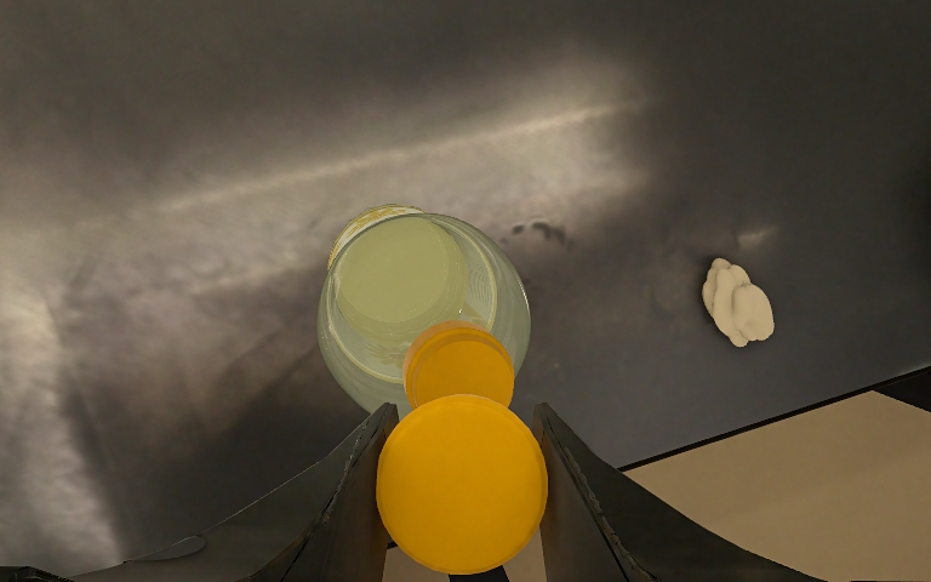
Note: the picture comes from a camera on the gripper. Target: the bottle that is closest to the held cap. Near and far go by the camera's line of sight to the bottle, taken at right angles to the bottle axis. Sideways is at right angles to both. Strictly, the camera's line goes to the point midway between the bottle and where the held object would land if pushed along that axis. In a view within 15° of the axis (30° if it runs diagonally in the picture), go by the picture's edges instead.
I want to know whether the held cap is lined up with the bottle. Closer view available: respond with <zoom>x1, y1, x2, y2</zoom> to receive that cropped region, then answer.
<zoom>280, 192, 670, 582</zoom>
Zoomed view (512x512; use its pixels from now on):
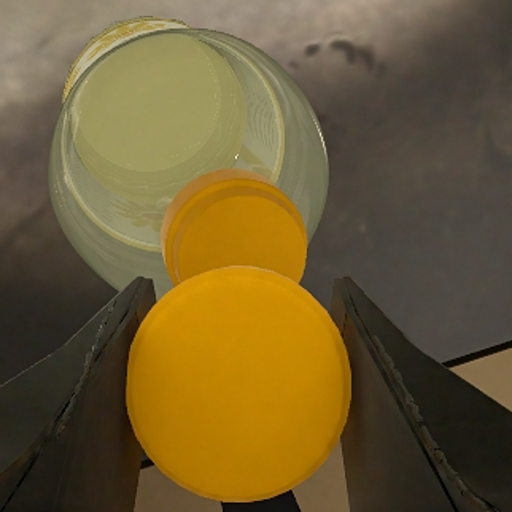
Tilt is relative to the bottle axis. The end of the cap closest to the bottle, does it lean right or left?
It leans right.
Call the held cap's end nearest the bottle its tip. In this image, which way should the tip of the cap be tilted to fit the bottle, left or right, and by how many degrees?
Left, 3.3 degrees
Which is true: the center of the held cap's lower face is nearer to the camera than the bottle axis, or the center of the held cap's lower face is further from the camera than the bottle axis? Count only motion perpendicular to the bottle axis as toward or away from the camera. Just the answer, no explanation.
further
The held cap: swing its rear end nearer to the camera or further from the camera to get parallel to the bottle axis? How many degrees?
further, 22.0°
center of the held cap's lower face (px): (240, 368)
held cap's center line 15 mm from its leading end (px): (237, 383)
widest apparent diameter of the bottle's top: 133 px
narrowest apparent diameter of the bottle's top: 124 px
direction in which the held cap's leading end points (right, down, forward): [0.03, 0.15, 0.99]
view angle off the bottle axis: 21.7°
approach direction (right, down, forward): [-0.19, -0.16, 0.97]
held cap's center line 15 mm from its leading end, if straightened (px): (260, 416)
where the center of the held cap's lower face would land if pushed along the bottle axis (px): (206, 289)
